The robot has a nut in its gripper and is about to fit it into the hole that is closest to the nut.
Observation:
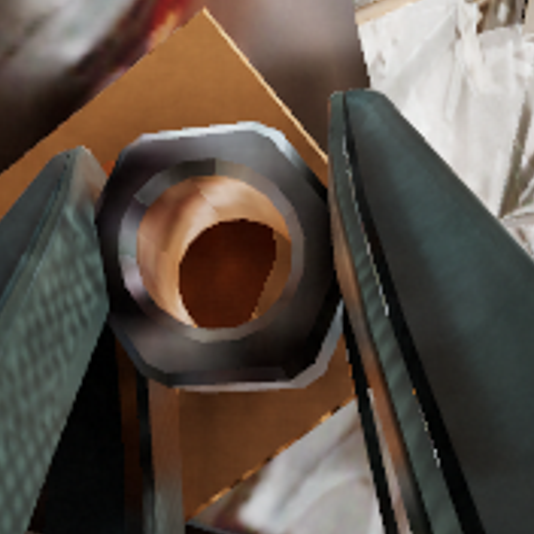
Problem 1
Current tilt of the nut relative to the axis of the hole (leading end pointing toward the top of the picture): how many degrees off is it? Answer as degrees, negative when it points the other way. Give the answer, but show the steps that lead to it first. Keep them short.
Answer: Leading end at (242, 283)
10 mm back along its center line: (223, 261)
If it were straight, that would be at (225, 276)
The difference has a component of 14.8 px toward the top of the picture
At about 11.78 px/mm, that's 14.8 / 11.78 = 1.3 mm
Its back end leans asin(1.3 / 10) = 7° that way, so its leading end points toward the bottom of the picture
=> -7
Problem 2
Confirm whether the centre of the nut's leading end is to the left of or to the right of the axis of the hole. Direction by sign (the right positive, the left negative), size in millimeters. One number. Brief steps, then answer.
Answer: Leading end at (242, 283), hole at (164, 254)
Gap along the axis ≈ 7.3 mm
Pushed straight in, it lands at (252, 286)
Its miss has a component of 88.4 px to the right
Scale that way ≈ 8.92 px/mm
Offset = 88.4 / 8.92 = 9.9 mm
=> 9.9
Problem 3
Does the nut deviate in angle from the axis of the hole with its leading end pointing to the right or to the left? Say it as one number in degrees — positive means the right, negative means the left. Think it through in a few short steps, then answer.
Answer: Leading end at (242, 283)
10 mm back along its center line: (223, 261)
If it were straight, that would be at (225, 276)
The difference has a component of 1.8 px to the left
At about 11.64 px/mm, that's 1.8 / 11.64 = 0.2 mm
Its back end leans asin(0.2 / 10) = 1° that way, so its leading end points to the right
=> 1
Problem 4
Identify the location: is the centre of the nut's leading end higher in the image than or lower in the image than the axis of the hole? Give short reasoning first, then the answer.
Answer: Leading end at (242, 283), hole at (164, 254)
Gap along the axis ≈ 7.3 mm
Pushed straight in, it lands at (252, 286)
Its miss has a component of 33.5 px toward the bottom of the picture
Scale that way ≈ 9.08 px/mm
Offset = 33.5 / 9.08 = 3.7 mm
=> lower
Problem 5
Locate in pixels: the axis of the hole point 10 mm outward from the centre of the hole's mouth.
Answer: (138, 245)
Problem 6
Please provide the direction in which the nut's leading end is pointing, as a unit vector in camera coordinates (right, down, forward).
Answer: [0.21, 0.22, 0.95]
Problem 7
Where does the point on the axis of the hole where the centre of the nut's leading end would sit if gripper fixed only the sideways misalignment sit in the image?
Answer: (145, 247)
